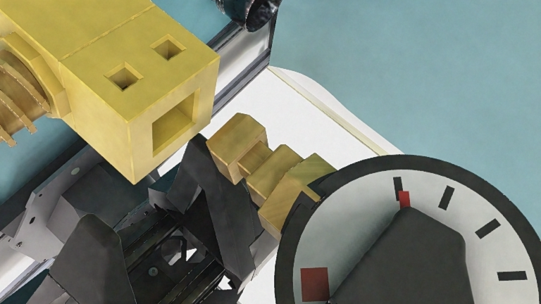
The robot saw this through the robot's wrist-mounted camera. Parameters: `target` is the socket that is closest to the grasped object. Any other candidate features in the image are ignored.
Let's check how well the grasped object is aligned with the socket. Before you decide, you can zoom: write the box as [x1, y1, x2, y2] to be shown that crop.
[150, 14, 440, 304]
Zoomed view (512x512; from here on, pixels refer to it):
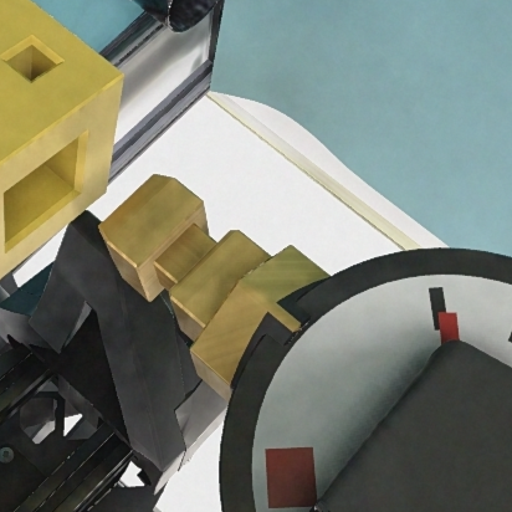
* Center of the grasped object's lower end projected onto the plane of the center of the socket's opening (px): [81, 173]

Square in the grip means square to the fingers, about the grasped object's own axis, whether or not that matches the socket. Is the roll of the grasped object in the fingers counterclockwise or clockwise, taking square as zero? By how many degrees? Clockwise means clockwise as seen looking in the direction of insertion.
8.3° counterclockwise

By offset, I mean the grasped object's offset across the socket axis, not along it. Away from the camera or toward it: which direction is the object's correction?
Toward the camera.

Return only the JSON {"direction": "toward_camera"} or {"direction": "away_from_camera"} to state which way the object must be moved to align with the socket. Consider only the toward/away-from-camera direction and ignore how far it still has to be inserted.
{"direction": "toward_camera"}
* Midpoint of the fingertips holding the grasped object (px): [494, 419]
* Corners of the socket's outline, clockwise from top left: [6, 193], [85, 133], [79, 192], [7, 249]

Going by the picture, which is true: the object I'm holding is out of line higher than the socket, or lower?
higher

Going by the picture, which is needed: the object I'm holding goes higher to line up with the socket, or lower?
lower
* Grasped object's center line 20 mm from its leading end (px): [244, 311]

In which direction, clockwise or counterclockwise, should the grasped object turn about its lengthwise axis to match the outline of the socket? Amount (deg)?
15.1° clockwise

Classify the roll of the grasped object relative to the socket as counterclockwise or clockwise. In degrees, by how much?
15.1° counterclockwise
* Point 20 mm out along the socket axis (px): [162, 292]
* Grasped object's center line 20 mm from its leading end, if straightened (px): [248, 313]

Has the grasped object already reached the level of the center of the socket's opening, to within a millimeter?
No

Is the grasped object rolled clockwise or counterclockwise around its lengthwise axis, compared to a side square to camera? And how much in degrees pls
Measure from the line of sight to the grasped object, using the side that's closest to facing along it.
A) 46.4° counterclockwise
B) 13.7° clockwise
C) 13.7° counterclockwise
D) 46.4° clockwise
B

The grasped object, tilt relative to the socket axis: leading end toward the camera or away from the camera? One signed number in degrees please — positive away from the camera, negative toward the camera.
+7.4

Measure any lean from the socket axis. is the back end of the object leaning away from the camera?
no
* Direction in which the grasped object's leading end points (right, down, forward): [-0.73, -0.60, 0.33]
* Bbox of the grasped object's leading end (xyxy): [93, 167, 166, 261]
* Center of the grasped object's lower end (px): [131, 215]
